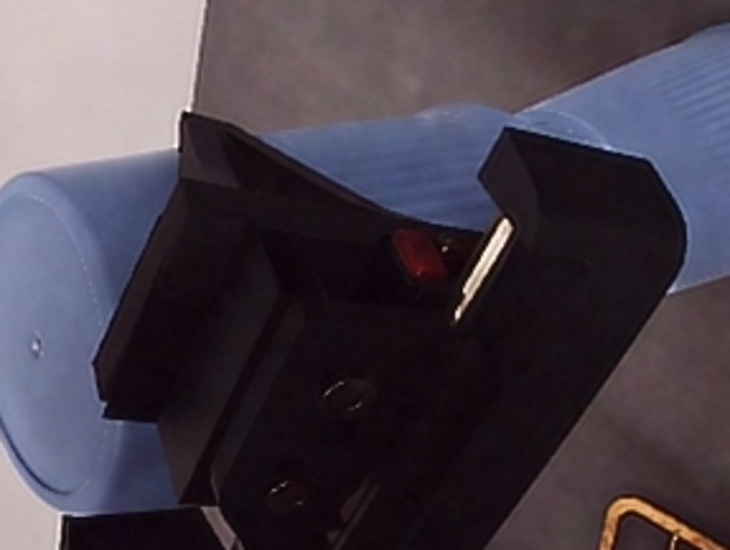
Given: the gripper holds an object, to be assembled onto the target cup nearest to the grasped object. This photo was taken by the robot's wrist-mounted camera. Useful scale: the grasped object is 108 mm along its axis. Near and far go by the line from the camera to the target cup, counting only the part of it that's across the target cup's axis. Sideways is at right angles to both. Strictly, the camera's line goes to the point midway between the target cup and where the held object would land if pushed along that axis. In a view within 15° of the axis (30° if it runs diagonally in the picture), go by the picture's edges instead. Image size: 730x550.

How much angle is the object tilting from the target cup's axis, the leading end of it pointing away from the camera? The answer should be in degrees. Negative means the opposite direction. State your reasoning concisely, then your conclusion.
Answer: Leading end at [464, 283]
50 mm back along its center line: [299, 311]
If it were straight, that would be at [291, 346]
The difference has a component of 15.8 px nearer to the camera
At about 2.66 px/mm, that's 15.8 / 2.66 = 5.9 mm
Its tail end leans asin(5.9 / 50) = 7° that way, so its leading end points further from the camera
So: +7

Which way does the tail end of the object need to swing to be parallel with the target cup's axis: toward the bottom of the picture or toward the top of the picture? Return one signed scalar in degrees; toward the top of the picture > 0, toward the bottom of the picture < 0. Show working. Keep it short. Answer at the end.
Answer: Leading end at [464, 283]
50 mm back along its center line: [299, 311]
If it were straight, that would be at [291, 346]
The difference has a component of 30.9 px toward the top of the picture
At about 5.02 px/mm, that's 30.9 / 5.02 = 6.2 mm
Its tail end leans asin(6.2 / 50) = 7° that way, so its leading end points toward the bottom of the picture
So: -7

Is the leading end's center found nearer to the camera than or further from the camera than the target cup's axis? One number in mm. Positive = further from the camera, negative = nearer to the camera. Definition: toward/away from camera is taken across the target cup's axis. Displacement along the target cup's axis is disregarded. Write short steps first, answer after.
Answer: Leading end at [464, 283], target cup at [549, 216]
Gap along the axis ≈ 38.4 mm
Pushed straight on, it lands at [566, 244]
Its miss has a component of 6.5 px nearer to the camera
Scale that way ≈ 2.85 px/mm
Offset = 6.5 / 2.85 = 2.3 mm
So: -2.3

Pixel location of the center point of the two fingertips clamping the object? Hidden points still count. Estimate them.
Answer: [153, 269]

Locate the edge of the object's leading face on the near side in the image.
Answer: [609, 235]

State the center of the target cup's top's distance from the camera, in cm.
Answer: 26.5 cm

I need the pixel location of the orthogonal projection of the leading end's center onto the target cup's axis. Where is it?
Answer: [445, 252]

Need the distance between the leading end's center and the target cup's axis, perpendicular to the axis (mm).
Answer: 8.8 mm
